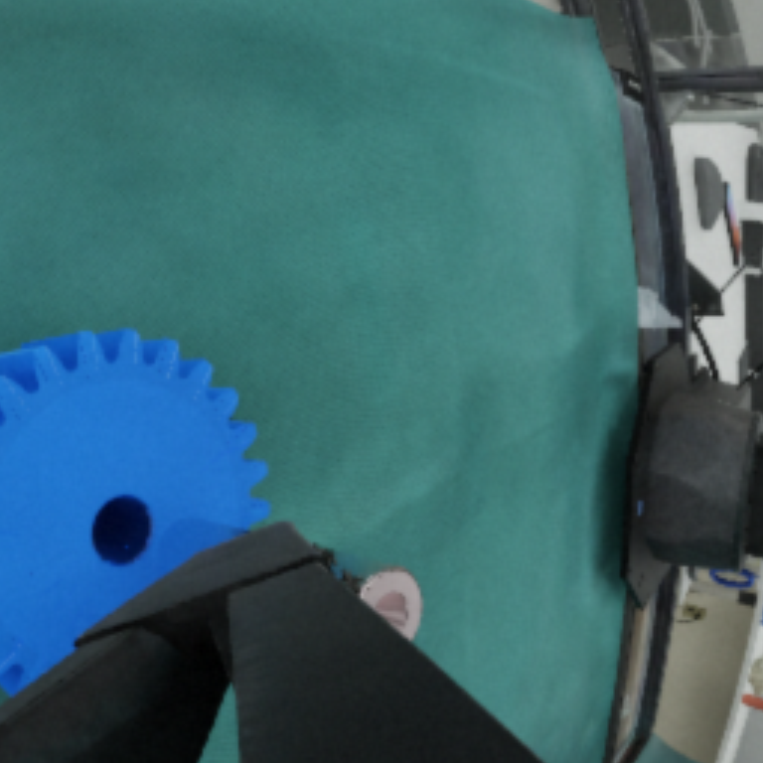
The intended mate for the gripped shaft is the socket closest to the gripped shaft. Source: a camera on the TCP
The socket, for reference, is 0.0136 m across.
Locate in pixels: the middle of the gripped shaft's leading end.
(186, 550)
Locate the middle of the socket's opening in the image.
(123, 530)
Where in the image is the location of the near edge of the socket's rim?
(95, 521)
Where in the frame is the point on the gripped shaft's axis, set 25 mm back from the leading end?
(267, 577)
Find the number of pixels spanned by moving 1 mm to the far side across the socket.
4.2
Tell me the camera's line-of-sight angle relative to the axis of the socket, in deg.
32
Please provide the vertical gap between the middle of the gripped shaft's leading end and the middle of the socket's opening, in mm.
21.8
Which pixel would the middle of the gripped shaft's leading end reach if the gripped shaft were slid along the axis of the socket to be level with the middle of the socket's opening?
(123, 529)
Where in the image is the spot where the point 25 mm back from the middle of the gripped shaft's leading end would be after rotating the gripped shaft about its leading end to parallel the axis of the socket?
(285, 583)
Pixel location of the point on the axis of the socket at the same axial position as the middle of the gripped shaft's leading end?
(186, 552)
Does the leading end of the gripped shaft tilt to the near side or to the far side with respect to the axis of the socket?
Far side
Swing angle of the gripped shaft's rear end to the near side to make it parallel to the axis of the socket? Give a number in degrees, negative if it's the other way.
-8
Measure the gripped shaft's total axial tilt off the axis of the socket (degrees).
8
